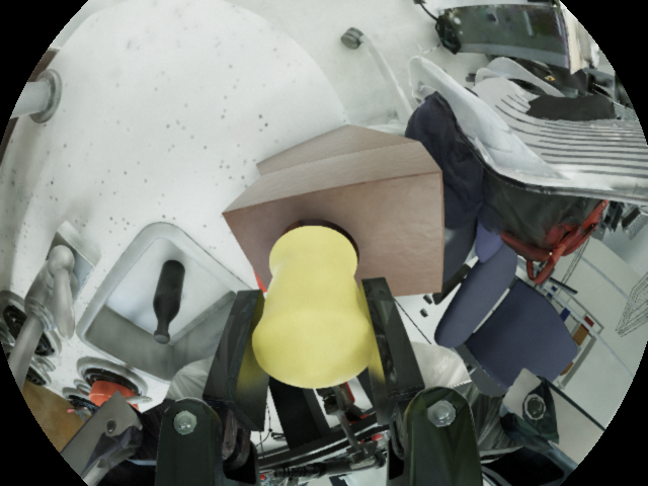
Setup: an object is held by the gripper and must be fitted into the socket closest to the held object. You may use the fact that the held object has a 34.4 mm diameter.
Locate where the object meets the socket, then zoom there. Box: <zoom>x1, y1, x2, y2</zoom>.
<zoom>170, 120, 440, 390</zoom>
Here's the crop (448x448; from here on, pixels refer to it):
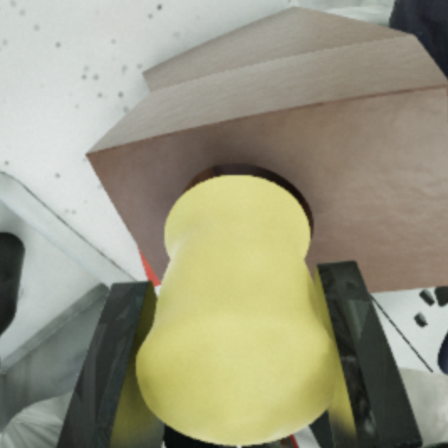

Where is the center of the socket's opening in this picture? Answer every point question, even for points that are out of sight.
[245, 222]

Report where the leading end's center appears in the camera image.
[237, 240]

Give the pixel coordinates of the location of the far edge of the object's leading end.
[222, 292]

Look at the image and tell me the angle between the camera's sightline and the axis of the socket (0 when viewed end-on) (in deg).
42.6°

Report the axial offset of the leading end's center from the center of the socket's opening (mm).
13.5 mm

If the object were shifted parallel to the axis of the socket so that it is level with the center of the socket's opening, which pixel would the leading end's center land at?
[249, 205]

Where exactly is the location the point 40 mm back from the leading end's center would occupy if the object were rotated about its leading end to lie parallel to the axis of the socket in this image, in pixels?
[184, 395]

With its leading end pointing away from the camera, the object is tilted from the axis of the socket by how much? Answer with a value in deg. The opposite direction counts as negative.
12.3

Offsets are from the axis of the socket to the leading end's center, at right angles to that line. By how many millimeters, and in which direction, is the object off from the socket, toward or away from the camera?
6.0 mm toward the camera

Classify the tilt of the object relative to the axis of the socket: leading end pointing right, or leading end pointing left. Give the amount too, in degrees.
Left, 10.9°

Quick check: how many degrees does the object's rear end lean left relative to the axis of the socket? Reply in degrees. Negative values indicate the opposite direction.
-10.9
